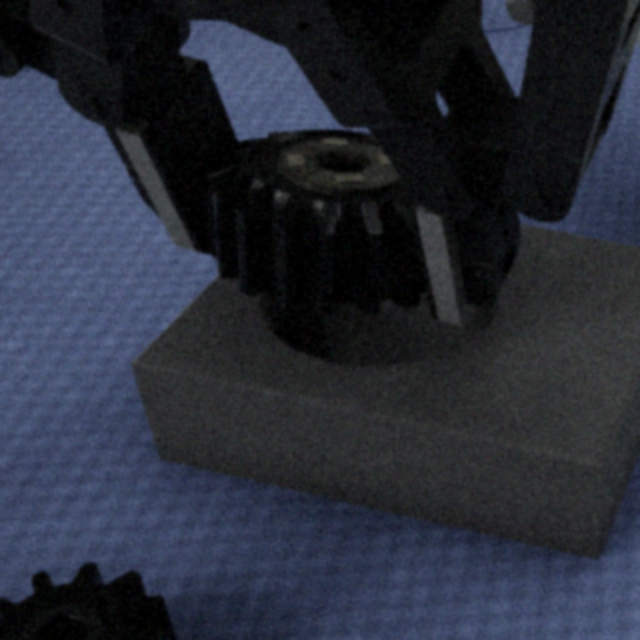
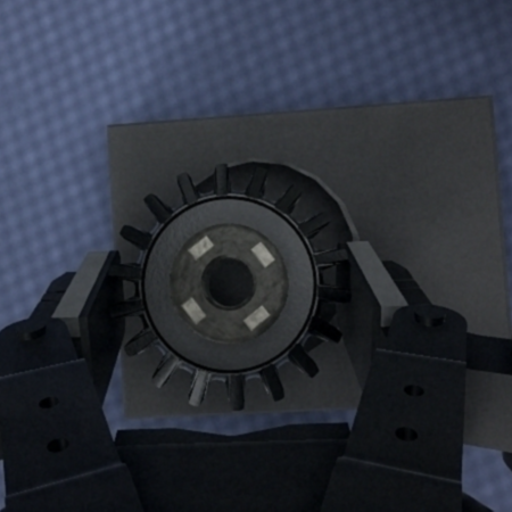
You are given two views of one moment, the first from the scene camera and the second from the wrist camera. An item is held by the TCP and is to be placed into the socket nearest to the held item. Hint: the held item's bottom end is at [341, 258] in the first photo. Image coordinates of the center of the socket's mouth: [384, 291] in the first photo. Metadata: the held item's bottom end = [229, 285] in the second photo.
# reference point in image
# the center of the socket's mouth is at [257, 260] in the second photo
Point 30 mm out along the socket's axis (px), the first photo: [371, 173]
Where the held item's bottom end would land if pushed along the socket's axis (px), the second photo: [232, 280]

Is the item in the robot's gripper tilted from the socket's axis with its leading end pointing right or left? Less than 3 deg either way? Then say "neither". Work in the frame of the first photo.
Left

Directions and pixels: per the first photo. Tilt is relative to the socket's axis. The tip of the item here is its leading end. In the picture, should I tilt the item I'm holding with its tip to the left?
No

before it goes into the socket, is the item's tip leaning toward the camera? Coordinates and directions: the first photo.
yes

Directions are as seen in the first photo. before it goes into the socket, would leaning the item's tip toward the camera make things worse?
yes
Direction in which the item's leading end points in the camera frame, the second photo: [0.02, 0.18, 0.98]
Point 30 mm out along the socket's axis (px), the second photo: [254, 272]
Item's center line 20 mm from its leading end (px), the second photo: [228, 282]
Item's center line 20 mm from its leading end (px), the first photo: [342, 172]

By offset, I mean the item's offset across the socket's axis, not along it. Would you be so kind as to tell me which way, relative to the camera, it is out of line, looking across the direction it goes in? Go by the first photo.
Toward the camera

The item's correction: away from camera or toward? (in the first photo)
Away from the camera.
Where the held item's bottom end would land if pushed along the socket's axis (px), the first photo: [346, 297]
